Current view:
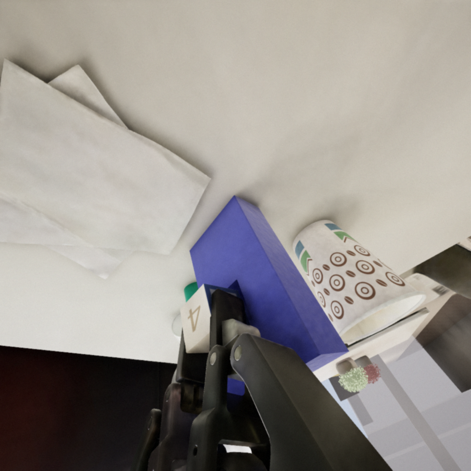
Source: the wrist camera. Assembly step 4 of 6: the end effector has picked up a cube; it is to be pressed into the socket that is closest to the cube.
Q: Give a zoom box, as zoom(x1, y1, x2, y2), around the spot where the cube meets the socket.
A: zoom(150, 220, 310, 380)
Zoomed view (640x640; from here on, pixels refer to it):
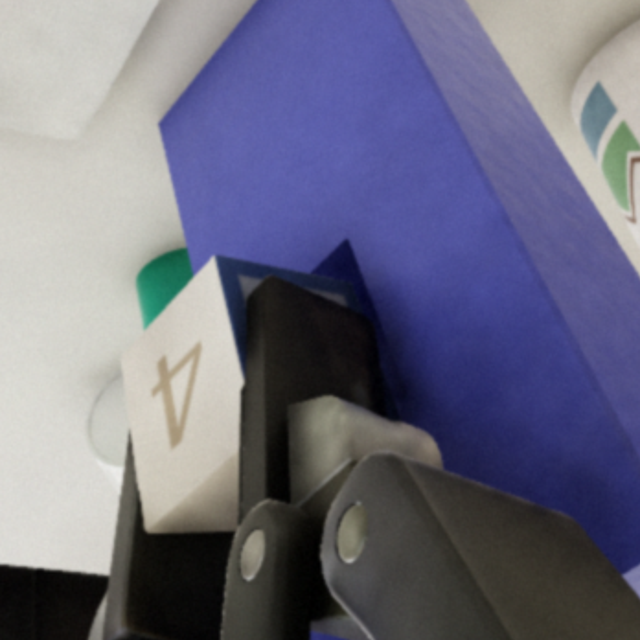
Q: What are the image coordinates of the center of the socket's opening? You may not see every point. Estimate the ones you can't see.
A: [321, 359]
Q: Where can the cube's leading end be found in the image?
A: [326, 403]
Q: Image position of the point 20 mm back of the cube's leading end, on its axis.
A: [232, 394]
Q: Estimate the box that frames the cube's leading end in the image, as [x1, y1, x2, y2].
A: [257, 280, 411, 532]
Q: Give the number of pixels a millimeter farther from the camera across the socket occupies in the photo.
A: 3.7
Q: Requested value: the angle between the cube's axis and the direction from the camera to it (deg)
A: 48.8
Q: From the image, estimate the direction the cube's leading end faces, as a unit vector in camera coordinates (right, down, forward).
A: [0.74, 0.30, 0.60]
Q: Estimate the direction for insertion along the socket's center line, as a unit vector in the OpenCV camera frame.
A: [0.73, 0.28, 0.62]
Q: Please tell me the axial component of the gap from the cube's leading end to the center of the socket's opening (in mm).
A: 1
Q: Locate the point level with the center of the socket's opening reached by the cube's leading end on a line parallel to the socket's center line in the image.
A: [329, 403]
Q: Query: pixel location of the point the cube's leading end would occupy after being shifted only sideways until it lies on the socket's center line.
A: [317, 359]
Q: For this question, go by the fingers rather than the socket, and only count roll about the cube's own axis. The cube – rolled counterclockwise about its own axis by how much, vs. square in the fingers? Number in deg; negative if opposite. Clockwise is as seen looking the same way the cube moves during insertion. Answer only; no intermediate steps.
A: -0.3
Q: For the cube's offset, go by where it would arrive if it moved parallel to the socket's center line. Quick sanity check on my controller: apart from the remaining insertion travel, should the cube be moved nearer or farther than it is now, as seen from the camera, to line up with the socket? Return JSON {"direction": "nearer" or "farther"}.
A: {"direction": "farther"}
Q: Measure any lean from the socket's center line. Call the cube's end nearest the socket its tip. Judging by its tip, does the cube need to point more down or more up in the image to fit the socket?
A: up
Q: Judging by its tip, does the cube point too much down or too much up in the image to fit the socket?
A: down
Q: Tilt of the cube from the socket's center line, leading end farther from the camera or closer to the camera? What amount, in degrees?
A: 0.7 deg closer
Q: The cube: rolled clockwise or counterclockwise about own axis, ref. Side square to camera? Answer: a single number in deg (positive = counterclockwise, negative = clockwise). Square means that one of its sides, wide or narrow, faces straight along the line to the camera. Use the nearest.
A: 32.9
